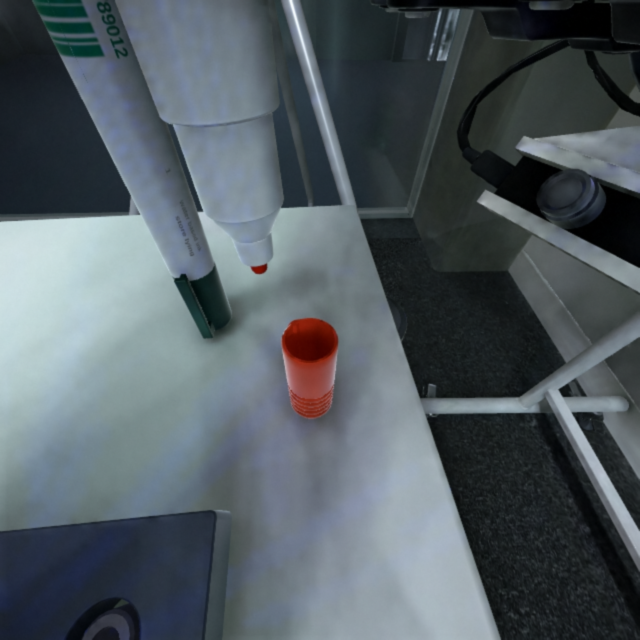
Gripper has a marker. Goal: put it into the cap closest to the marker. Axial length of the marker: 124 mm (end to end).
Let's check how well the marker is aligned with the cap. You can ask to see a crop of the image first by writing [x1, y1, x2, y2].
[150, 140, 470, 460]
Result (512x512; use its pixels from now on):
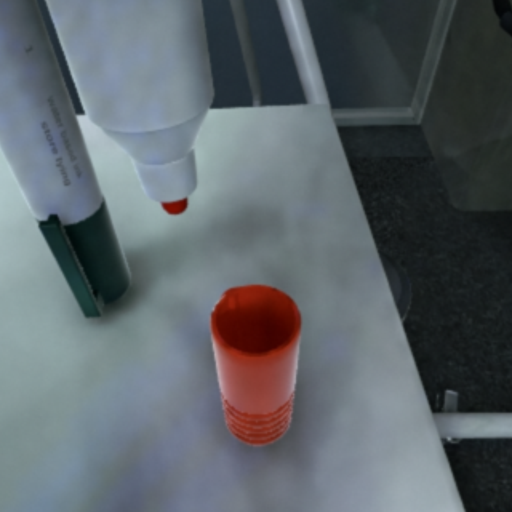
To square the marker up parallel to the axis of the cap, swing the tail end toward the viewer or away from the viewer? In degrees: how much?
toward, 5°
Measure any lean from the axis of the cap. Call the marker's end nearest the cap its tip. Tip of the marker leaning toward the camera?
Yes
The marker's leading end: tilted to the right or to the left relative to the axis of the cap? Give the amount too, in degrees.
right, 3°
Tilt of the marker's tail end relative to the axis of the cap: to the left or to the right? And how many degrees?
left, 3°
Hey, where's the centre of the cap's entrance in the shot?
(255, 319)
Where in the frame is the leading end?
(177, 211)
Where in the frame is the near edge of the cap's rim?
(261, 354)
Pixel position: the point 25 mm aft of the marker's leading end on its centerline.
(129, 11)
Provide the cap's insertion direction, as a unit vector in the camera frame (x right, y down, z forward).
[-0.01, 0.61, 0.79]
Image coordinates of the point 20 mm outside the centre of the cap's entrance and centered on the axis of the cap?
(254, 245)
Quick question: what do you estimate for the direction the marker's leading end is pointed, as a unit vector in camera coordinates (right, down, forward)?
[0.04, 0.67, 0.74]
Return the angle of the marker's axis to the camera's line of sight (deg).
53°
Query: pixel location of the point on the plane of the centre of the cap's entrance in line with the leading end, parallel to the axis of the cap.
(198, 320)
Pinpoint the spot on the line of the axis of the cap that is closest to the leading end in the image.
(253, 209)
